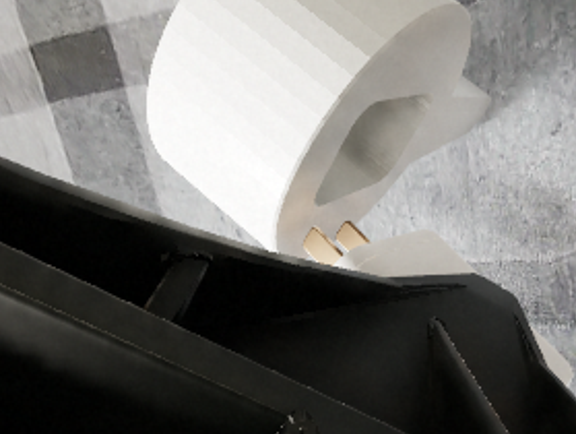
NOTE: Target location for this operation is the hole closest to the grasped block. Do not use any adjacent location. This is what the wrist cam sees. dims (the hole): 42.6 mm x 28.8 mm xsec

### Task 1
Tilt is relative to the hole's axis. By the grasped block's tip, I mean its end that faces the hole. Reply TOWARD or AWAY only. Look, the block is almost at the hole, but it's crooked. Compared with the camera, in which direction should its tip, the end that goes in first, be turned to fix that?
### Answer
TOWARD

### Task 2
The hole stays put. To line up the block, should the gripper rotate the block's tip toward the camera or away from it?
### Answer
Rotate the tip 7° toward the camera.

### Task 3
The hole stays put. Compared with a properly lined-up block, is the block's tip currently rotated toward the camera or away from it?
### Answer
The tip is rotated 7° away from the camera.

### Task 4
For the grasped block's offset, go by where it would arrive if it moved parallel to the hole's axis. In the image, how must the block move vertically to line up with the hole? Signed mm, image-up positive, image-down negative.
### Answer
+23 mm

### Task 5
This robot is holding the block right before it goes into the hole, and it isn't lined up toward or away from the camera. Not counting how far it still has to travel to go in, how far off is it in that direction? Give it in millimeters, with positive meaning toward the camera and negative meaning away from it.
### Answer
+7 mm

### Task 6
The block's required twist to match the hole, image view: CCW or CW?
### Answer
CCW

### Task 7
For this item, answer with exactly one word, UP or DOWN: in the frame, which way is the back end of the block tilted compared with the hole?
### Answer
DOWN
